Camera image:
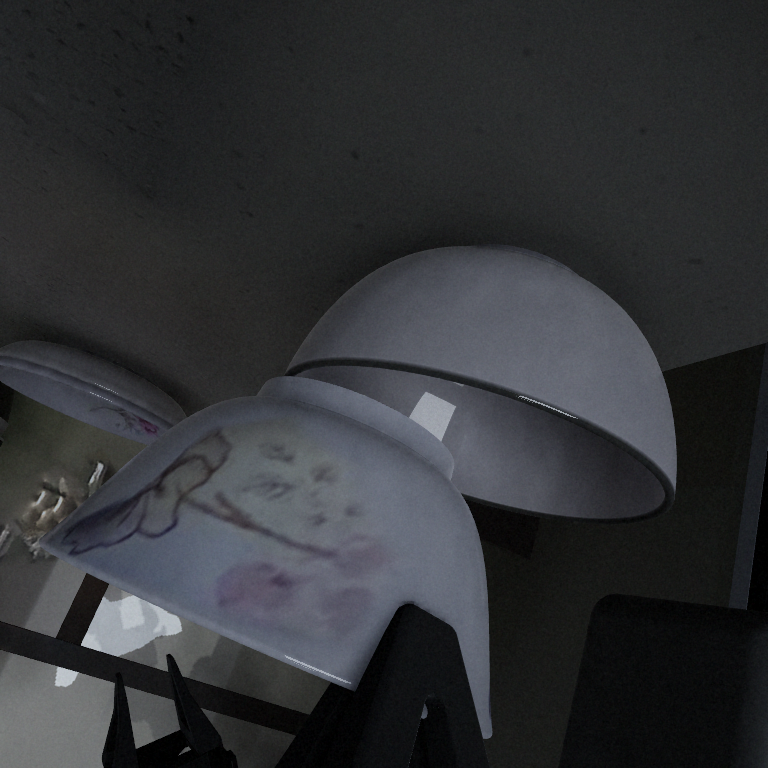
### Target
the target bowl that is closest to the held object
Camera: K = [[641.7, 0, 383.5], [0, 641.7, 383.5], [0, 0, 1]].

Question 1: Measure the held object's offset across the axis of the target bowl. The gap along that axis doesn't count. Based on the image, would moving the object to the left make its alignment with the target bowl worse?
Yes
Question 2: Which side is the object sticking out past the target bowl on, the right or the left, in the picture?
left
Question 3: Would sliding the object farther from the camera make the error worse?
No
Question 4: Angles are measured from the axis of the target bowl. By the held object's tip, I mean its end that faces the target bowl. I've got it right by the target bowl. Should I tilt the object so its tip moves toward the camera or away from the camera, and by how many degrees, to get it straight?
Tip toward the camera, 2°
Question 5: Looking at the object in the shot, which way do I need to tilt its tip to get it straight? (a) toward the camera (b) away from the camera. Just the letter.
a
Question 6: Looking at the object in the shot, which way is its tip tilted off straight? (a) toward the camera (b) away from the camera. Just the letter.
b
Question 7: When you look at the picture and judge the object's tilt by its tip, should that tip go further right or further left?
The tip should go further left.
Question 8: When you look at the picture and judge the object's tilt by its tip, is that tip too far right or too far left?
The tip is too far right.
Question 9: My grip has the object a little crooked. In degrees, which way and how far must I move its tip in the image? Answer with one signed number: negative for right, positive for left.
3°
